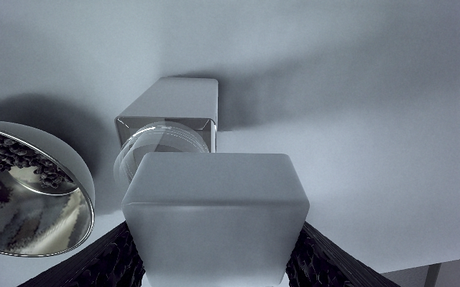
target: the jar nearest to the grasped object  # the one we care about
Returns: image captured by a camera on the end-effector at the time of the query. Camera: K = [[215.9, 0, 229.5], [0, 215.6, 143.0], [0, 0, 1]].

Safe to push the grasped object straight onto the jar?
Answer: No. Swing the grasped object's tail end 5 deg toward the viewer, pivoting on its leading end. Shift the grasped object 30.2 mm to the left and 11.2 mm away from the viewer. Then slide it straight on.
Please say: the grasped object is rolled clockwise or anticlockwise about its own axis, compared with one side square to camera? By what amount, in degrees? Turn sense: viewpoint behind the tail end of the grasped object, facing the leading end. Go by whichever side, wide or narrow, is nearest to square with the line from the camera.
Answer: 0 deg
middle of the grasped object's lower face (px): [217, 202]
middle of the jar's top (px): [161, 179]
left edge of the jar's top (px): [113, 171]
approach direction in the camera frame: [-0.03, -0.49, 0.87]
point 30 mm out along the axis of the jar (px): [145, 223]
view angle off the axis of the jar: 41 deg
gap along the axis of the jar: 22.3 mm
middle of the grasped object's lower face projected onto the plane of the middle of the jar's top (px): [218, 173]
